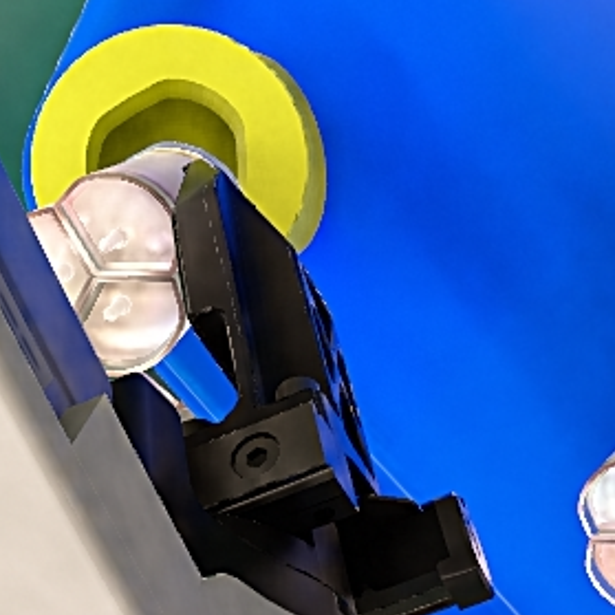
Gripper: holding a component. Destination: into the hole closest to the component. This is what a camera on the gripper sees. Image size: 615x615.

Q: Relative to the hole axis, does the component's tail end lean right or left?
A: Left
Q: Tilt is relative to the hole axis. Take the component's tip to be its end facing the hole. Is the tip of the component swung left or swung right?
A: It's swung right.
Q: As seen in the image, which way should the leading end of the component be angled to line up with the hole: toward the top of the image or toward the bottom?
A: bottom
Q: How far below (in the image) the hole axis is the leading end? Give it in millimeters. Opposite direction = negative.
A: 15.3
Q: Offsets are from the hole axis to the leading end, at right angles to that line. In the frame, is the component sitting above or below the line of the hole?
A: Below
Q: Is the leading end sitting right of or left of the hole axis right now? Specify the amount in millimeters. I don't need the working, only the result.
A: Left, 0.7 mm
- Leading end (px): (166, 227)
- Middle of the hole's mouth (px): (169, 162)
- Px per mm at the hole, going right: 4.3
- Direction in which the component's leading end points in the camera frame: [0.16, -0.15, 0.98]
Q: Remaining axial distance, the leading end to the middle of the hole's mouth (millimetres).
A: Hard to tell from nearly end-on: about 0 to 13 mm. A look from the side would help.
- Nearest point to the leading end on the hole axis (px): (169, 159)
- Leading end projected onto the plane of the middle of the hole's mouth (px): (166, 227)
